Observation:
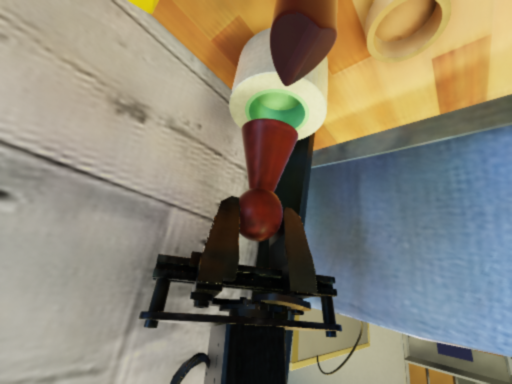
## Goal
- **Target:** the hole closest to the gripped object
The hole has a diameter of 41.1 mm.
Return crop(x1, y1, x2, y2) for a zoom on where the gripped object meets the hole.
crop(150, 100, 420, 370)
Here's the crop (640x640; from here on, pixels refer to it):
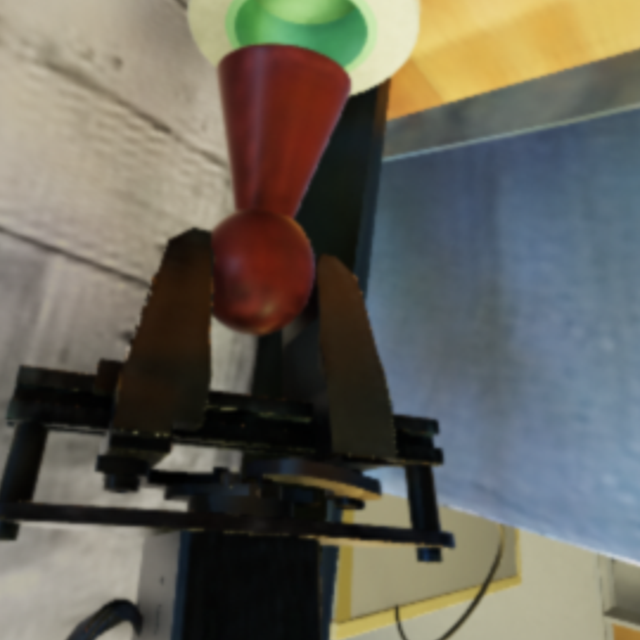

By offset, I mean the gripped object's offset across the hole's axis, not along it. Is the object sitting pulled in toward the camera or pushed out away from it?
Pulled in toward the camera, 5.1 mm.

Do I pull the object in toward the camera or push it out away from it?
Push it out away from the camera, 5.1 mm.

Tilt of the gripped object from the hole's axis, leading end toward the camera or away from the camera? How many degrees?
toward, 9°

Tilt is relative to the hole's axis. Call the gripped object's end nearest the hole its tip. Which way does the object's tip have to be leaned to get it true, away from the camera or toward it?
Away

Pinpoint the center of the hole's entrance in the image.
[300, 34]

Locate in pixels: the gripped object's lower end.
[283, 79]

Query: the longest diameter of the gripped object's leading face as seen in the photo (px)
136 px

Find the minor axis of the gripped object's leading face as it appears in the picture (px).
65 px

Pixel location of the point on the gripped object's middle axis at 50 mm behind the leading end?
[259, 249]

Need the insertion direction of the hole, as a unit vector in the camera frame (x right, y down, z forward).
[0.14, -0.92, 0.37]

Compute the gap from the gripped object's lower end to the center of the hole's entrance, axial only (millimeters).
21.2 mm

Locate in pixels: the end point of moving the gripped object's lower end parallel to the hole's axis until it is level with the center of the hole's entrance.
[291, 21]

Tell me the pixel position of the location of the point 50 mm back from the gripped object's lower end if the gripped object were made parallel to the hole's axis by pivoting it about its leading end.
[260, 242]
